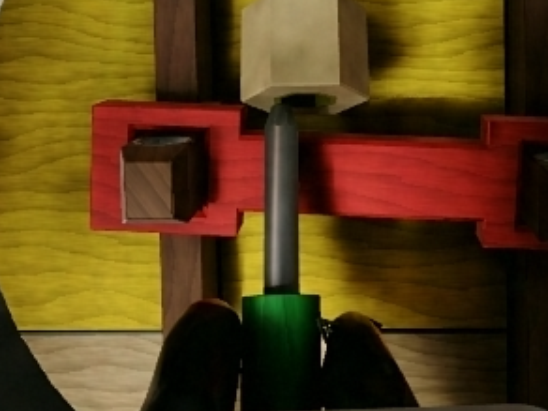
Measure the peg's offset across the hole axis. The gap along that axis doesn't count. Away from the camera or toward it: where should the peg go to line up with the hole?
Away from it

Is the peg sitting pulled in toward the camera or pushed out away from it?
Pulled in toward the camera, 2.5 mm.

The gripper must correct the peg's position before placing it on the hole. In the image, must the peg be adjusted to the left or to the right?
To the right
